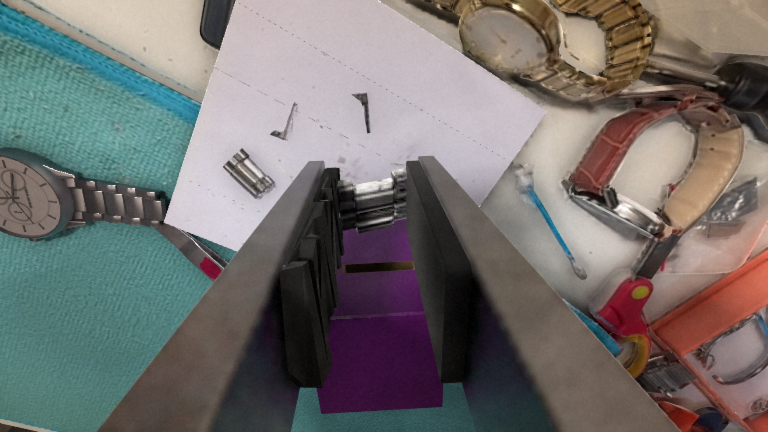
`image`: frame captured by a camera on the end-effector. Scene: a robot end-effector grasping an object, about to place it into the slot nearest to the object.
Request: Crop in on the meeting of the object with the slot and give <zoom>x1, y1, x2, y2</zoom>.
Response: <zoom>300, 120, 470, 290</zoom>
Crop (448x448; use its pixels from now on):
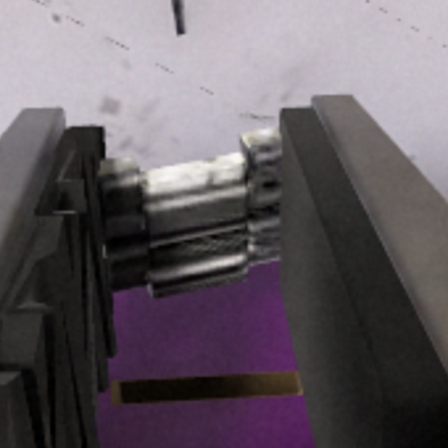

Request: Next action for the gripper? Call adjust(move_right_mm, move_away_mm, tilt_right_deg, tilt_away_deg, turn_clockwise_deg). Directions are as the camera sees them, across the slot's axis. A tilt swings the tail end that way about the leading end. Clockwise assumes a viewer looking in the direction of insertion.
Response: adjust(0.3, 0.2, -1, 14, 16)

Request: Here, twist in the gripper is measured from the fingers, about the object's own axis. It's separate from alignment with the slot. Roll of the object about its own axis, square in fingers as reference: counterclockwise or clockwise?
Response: counterclockwise
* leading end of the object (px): (197, 285)
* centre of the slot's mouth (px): (208, 387)
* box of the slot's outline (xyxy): [116, 371, 299, 404]
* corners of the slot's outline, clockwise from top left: (119, 381), (295, 371), (299, 393), (116, 404)
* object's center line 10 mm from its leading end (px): (194, 203)
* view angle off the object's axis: 49 degrees
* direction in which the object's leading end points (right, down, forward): [0.02, 0.77, 0.63]
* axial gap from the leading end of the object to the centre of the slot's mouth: 12.1 mm
